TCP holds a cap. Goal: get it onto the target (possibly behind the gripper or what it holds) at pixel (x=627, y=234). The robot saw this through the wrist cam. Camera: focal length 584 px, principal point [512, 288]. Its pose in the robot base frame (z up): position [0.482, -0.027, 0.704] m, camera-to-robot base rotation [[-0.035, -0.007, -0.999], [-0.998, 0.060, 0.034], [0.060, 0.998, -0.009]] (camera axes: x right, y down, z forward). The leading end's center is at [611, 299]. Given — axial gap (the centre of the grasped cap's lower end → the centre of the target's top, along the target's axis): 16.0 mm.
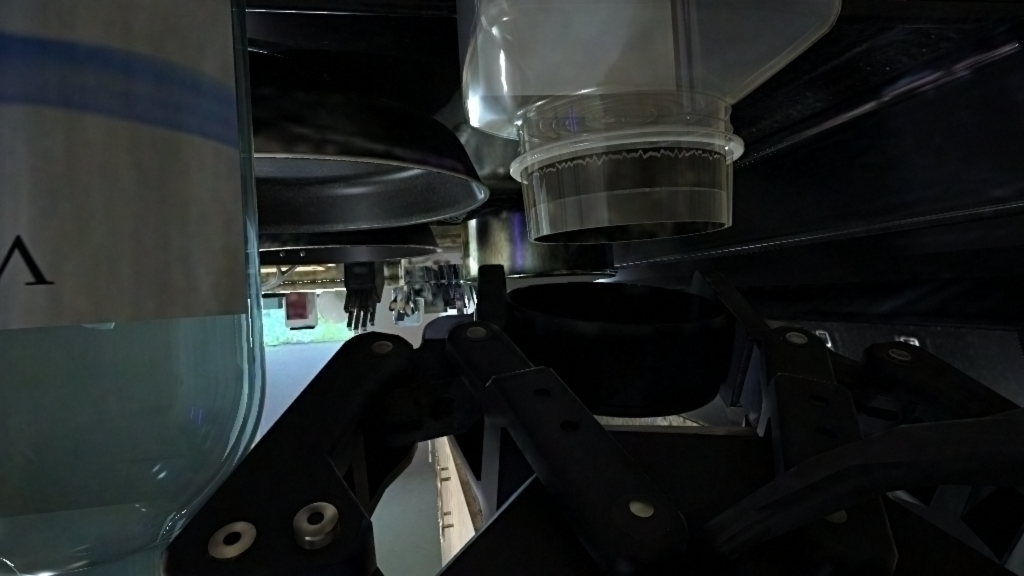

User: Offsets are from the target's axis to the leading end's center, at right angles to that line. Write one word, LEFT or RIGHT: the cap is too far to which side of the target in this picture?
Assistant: LEFT
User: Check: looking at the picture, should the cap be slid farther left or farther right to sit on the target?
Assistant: Farther right
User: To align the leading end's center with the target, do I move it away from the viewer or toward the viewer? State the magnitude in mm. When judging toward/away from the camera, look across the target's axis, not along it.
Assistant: Can't tell exactly from this view: probably between 7 mm toward and 5 mm away. I'd look again from closer, or from another side.
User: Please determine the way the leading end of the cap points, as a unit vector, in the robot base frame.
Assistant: [0.18, -0.10, -0.98]
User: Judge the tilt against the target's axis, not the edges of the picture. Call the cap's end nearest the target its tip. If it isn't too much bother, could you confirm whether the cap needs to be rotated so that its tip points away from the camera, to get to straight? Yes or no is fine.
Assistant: Yes
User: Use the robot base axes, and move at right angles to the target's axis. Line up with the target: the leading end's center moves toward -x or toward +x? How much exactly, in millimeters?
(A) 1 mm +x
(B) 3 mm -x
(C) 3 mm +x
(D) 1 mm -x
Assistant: C
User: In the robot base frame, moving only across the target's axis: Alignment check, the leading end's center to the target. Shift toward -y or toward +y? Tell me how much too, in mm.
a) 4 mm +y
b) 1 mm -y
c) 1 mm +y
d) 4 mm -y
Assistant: d
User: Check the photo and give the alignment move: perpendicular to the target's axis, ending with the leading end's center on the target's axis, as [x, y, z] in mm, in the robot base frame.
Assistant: [2.7, -4.4, 0.0]
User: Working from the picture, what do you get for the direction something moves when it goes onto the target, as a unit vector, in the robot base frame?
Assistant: [0.00, 0.00, -1.00]
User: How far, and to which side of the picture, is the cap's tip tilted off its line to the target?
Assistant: 7° to the right
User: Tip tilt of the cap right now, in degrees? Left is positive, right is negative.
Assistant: -7°
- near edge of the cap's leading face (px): [608, 324]
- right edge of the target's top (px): [731, 226]
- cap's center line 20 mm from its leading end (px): [607, 376]
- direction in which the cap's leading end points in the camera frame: [0.03, -0.98, -0.18]
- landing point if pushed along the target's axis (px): [608, 236]
